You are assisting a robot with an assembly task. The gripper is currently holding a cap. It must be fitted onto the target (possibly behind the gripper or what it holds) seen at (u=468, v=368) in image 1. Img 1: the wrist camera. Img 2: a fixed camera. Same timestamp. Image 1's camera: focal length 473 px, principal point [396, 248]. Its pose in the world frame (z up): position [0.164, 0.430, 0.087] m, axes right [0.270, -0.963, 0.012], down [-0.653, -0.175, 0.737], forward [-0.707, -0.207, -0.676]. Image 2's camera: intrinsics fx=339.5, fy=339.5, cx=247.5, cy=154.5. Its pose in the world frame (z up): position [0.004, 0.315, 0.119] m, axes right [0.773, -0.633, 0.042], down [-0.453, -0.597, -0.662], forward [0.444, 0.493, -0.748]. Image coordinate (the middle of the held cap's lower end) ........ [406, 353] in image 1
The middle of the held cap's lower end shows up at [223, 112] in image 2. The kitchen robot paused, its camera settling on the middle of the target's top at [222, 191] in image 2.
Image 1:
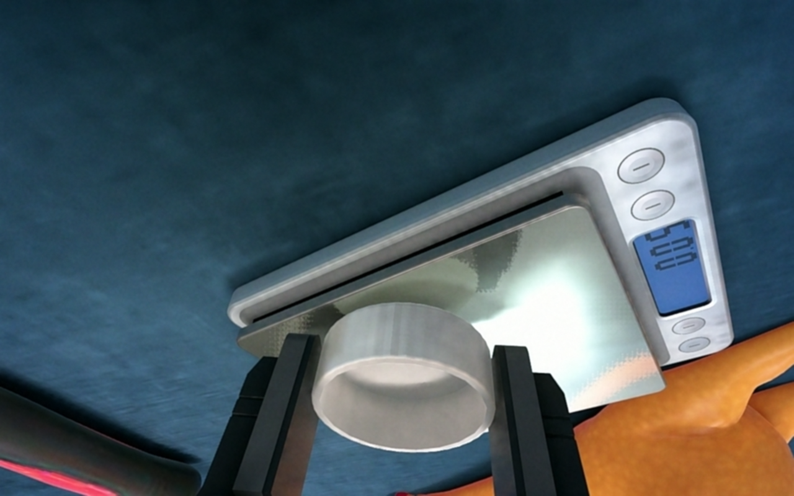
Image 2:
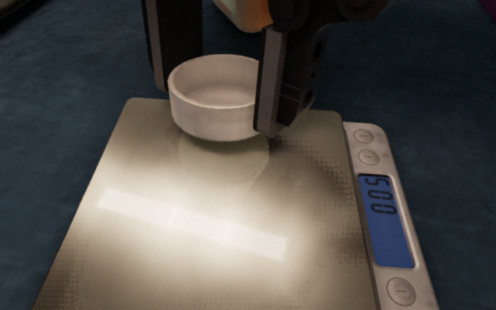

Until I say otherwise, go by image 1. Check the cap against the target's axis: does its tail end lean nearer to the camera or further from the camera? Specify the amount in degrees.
nearer, 6°
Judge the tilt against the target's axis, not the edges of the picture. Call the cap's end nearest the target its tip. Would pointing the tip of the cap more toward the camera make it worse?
No
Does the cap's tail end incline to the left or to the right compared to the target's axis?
left
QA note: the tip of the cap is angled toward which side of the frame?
Right
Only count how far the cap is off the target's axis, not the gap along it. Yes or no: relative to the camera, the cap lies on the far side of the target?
No
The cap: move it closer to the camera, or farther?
Farther
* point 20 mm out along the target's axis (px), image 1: [476, 435]
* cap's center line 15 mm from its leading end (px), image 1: [402, 409]
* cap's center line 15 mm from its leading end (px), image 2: [222, 78]
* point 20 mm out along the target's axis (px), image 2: [221, 154]
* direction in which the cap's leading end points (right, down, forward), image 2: [-0.03, 0.75, 0.66]
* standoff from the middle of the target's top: 9.4 mm
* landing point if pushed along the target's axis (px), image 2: [224, 129]
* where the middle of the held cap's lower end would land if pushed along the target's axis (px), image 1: [405, 321]
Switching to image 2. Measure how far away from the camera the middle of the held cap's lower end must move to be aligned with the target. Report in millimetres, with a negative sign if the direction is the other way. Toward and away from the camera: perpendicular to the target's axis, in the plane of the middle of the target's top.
-32.1
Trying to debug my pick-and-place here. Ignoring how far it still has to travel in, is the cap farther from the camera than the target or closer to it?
Farther
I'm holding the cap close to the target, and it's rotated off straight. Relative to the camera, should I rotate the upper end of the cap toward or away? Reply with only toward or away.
toward
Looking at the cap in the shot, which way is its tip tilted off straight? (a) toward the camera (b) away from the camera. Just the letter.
a
